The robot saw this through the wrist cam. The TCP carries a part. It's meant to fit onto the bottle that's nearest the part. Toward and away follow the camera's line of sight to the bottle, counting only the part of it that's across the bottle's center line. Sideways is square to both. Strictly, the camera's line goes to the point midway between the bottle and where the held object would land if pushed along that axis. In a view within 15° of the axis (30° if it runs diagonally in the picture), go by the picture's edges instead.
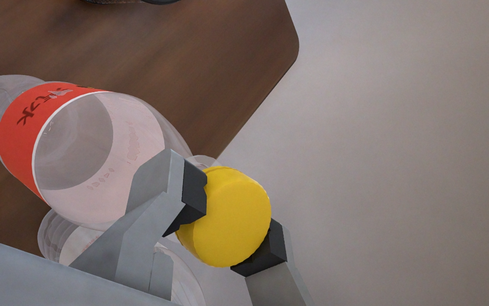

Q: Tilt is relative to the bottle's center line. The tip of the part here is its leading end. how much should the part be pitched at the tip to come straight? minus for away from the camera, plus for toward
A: +10°

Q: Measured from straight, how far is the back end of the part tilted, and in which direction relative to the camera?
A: 10°, toward the camera

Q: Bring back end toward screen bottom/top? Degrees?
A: Toward screen top, 7°

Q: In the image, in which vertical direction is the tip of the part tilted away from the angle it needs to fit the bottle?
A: Up

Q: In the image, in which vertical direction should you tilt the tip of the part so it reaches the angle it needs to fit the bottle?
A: Down
